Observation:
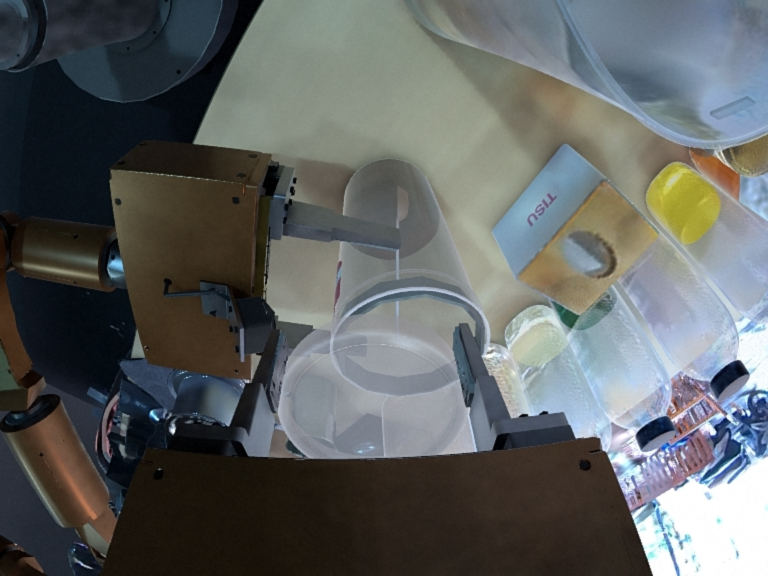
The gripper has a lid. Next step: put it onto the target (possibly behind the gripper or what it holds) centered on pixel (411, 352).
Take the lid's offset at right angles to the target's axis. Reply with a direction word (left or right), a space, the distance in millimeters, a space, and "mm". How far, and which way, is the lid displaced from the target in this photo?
left 23.3 mm

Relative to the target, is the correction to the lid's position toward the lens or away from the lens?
Away from the lens

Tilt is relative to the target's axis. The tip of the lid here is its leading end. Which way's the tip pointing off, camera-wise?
Away from the camera.

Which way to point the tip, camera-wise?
Toward the camera.

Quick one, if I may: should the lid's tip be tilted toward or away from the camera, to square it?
Toward
